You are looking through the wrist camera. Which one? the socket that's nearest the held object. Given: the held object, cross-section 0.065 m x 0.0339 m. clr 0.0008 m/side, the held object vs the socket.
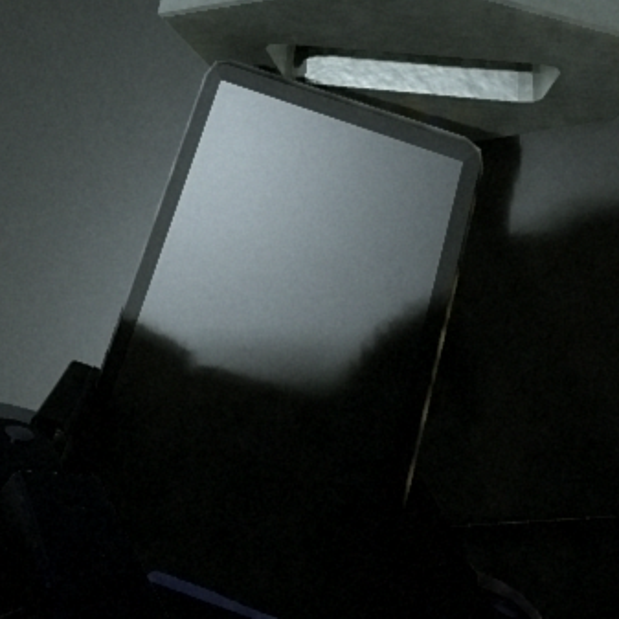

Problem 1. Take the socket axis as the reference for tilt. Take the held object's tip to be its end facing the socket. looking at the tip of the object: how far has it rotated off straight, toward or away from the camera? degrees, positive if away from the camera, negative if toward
-9°
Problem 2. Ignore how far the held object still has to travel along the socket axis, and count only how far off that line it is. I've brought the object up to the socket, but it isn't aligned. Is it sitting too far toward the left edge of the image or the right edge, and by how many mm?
The left edge, 14.4 mm
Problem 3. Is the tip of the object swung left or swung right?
It's swung right.
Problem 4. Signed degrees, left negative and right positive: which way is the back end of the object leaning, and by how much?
-12°
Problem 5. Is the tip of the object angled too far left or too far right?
Too far right
